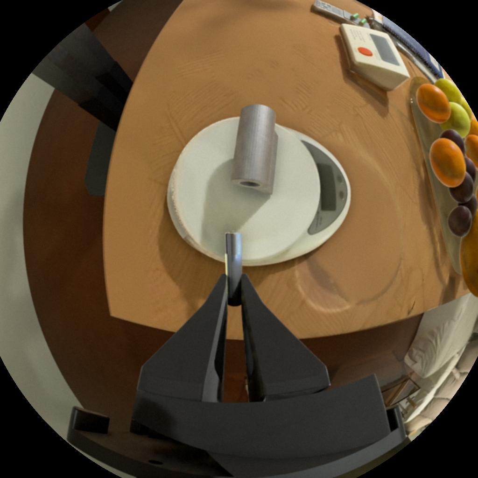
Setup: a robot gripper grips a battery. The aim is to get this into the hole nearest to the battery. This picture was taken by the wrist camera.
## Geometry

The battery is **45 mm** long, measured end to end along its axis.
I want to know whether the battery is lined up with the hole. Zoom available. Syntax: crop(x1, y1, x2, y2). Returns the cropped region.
crop(160, 150, 320, 310)
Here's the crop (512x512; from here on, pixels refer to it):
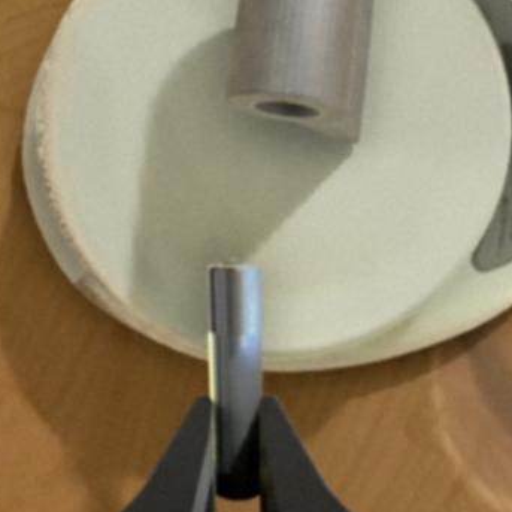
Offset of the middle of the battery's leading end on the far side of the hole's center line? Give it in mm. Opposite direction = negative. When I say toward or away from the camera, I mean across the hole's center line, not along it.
6.0
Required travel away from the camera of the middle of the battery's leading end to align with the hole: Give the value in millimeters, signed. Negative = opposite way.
-6.0
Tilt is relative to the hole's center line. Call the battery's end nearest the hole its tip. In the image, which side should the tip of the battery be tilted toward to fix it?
Right
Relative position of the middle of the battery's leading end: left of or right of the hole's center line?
left
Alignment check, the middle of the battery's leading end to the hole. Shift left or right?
right
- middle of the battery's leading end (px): (232,259)
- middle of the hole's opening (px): (286,109)
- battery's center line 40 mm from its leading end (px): (236,469)
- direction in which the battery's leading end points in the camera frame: [-0.01, -0.99, -0.10]
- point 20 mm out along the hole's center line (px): (271,226)
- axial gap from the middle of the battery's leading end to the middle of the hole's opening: 26.7 mm
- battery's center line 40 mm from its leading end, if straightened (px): (207,467)
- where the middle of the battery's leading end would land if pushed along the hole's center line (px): (251,111)
